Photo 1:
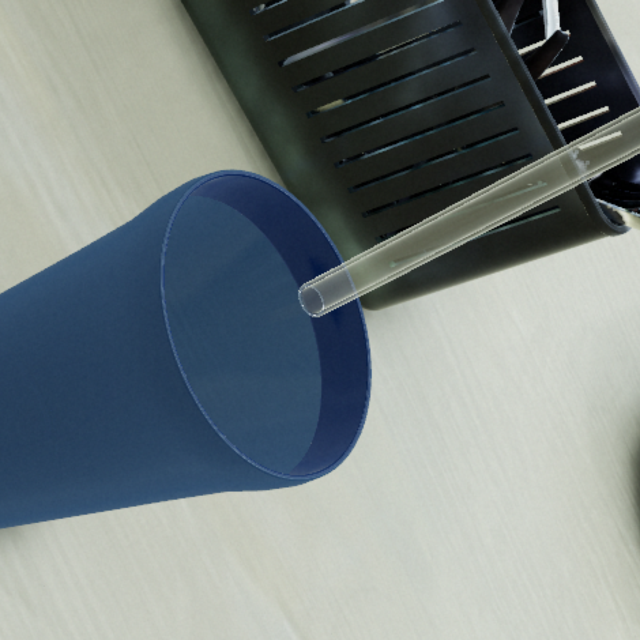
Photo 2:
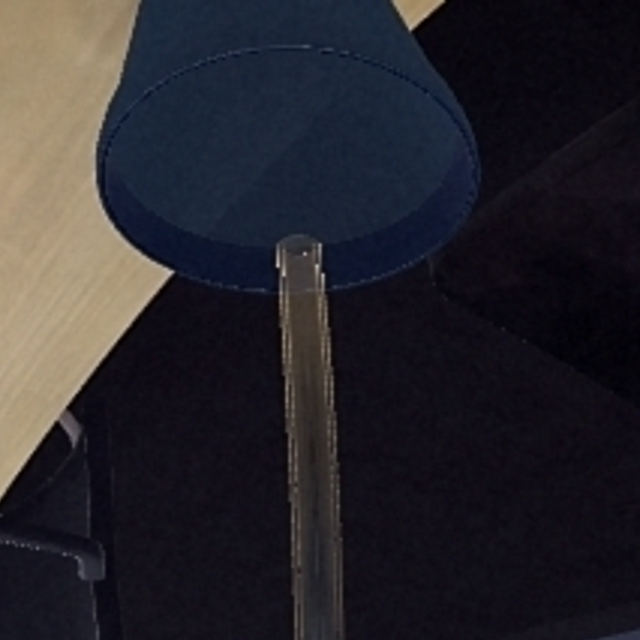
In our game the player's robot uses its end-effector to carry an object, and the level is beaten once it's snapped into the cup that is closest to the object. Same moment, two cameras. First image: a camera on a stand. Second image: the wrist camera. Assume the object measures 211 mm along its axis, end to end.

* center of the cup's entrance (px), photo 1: (270, 324)
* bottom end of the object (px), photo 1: (311, 300)
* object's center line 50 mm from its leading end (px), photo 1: (448, 229)
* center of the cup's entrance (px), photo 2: (289, 186)
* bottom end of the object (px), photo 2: (298, 245)
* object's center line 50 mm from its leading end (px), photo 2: (311, 438)
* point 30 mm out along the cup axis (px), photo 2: (300, 275)
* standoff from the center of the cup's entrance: 17.0 mm
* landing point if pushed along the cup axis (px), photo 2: (292, 196)
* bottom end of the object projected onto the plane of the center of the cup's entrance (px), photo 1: (261, 318)

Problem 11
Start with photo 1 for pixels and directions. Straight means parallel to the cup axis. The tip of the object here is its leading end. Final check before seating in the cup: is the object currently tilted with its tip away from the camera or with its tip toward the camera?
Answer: It is tilted with its tip 5° away from the camera.

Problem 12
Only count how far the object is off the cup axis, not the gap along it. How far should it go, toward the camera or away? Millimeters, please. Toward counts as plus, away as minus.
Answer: -2.9 mm

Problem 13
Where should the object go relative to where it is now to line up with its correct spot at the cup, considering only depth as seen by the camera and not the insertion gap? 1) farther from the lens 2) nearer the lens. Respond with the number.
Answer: 1

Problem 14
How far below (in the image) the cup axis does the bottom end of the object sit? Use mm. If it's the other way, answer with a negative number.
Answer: -2.3

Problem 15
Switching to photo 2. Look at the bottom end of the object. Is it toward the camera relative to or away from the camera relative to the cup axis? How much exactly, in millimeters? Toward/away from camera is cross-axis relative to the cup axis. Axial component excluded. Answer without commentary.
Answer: away, 3.7 mm
